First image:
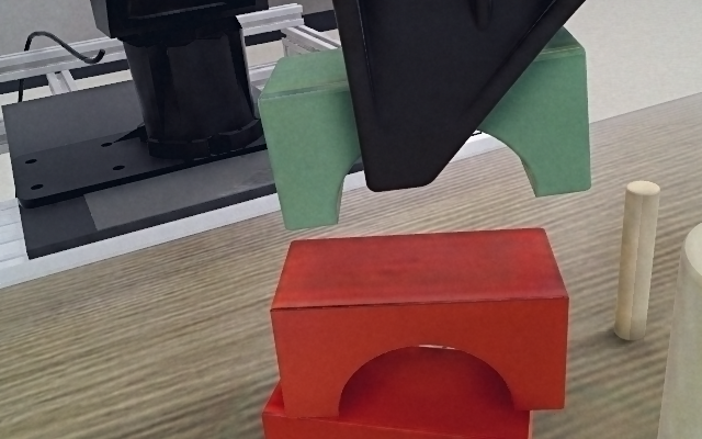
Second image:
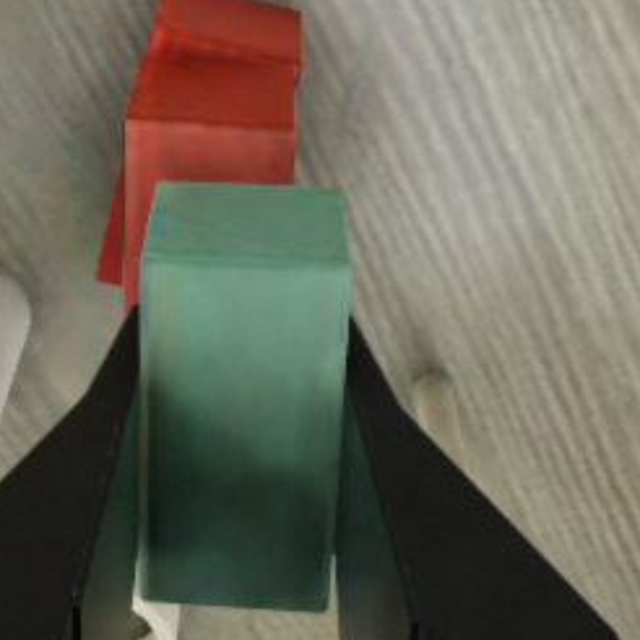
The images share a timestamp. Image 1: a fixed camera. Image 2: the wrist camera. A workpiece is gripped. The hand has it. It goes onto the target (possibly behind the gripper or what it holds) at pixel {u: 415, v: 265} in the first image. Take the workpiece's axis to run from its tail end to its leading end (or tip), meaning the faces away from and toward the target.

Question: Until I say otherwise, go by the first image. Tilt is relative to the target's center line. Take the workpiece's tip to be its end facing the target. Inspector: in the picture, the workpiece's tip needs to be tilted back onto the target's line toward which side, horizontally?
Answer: Left

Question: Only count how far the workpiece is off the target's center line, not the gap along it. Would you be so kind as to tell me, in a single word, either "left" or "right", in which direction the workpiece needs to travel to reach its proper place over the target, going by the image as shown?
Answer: left

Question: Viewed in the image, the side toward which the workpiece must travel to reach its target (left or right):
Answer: Left

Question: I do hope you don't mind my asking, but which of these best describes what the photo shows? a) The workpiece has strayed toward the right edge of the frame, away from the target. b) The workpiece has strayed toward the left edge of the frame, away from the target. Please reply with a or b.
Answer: a

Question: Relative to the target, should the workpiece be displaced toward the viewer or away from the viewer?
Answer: Toward the viewer

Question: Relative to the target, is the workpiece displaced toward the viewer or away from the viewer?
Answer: Away from the viewer
